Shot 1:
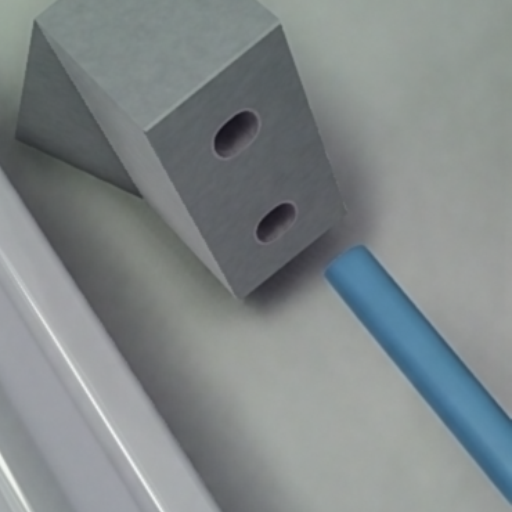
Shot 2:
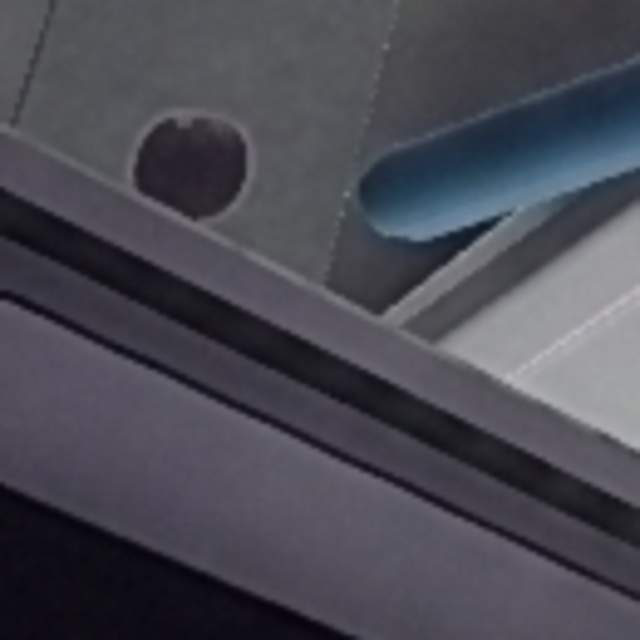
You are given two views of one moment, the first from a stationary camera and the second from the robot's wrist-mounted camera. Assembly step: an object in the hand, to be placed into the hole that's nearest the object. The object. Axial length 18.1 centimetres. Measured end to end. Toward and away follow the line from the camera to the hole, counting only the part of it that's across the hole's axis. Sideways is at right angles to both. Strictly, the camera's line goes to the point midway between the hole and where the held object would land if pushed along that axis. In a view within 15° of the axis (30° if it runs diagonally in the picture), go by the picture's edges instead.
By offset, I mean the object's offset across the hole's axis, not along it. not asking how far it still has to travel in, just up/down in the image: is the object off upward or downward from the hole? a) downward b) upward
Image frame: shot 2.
a
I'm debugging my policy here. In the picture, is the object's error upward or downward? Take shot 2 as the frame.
Downward
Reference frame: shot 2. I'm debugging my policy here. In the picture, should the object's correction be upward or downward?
Upward
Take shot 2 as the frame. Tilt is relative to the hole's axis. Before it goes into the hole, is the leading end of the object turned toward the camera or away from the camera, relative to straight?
toward
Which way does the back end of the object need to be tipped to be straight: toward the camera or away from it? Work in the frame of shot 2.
The back end needs to be tipped toward the camera.
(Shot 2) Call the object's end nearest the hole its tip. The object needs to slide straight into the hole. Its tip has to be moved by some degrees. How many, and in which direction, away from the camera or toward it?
6 degrees, away from the camera.
